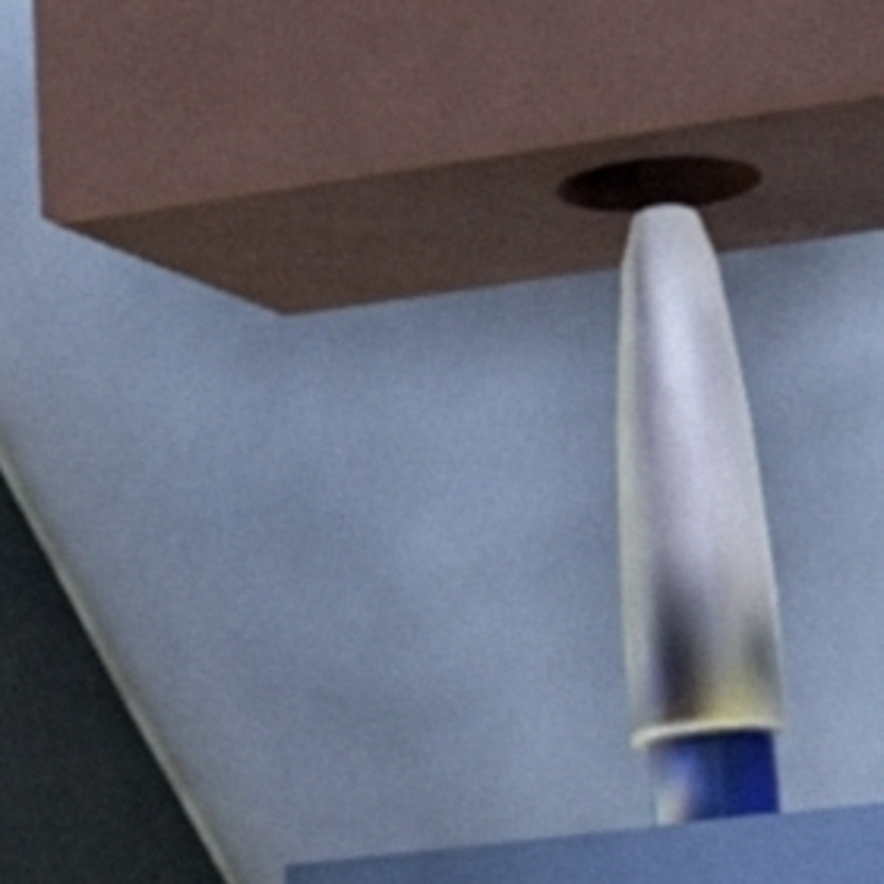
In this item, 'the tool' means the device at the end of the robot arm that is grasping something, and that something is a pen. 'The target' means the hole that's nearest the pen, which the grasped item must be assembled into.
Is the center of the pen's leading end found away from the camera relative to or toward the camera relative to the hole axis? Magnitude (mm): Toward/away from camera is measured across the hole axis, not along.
1.5 mm away

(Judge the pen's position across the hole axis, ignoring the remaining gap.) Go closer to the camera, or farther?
Closer.

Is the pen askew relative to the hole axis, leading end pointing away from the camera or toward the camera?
away

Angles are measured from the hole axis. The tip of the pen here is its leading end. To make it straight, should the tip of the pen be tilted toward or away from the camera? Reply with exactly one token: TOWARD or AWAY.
TOWARD
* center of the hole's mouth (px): (659, 185)
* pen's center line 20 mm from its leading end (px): (689, 495)
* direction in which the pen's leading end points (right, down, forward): [-0.10, -0.95, 0.29]
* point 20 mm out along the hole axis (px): (684, 478)
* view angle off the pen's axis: 68 degrees
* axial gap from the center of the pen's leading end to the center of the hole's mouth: 1.4 mm
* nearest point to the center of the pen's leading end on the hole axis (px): (661, 206)
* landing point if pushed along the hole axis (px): (662, 191)
